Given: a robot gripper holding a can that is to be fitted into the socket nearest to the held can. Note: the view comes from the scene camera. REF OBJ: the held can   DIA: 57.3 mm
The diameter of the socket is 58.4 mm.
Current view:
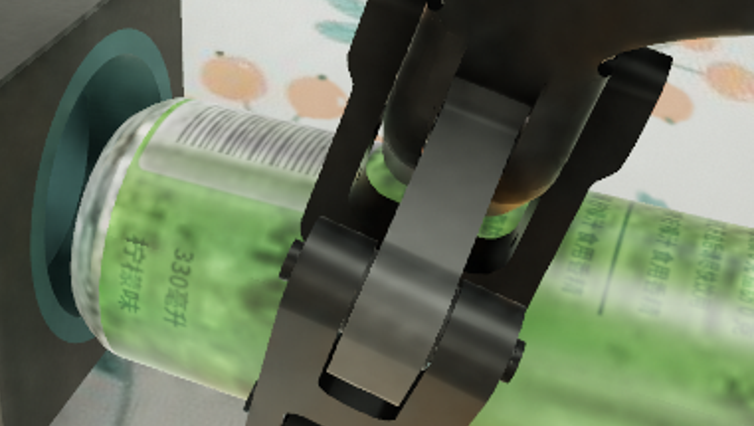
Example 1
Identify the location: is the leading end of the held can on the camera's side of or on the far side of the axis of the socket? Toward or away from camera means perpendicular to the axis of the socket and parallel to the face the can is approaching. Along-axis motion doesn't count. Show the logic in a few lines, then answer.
Leading end at (127, 217), socket at (110, 186)
Gap along the axis ≈ 4.6 mm
Pushed straight in, it lands at (108, 213)
Its miss has a component of 3.9 px away from the camera
Scale that way ≈ 1.84 px/mm
Offset = 3.9 / 1.84 = 2.1 mm
So: far side
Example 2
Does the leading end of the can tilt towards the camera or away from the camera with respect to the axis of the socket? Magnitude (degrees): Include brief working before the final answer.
Leading end at (127, 217)
50 mm back along its center line: (345, 280)
If it were straight, that would be at (350, 265)
The difference has a component of 1.3 px towards the camera
At about 1.07 px/mm, that's 1.3 / 1.07 = 1.2 mm
Its tail end leans asin(1.2 / 50) = 1° that way, so its leading end points away from the camera
So: away, 1°
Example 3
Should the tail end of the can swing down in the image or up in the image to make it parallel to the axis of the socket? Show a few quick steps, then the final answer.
Leading end at (127, 217)
50 mm back along its center line: (345, 280)
If it were straight, that would be at (350, 265)
The difference has a component of 15.2 px down in the image
At about 5.0 px/mm, that's 15.2 / 5.0 = 3.0 mm
Its tail end leans asin(3.0 / 50) = 3° that way, so its leading end points up in the image
So: up
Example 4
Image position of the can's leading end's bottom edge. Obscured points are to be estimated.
(97, 329)
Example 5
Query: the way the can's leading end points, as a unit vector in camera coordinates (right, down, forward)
[-0.87, -0.21, 0.43]
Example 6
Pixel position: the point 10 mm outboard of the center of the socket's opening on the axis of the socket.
(151, 194)
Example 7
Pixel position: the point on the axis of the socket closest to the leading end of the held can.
(129, 190)
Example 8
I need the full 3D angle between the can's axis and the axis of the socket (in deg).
4°
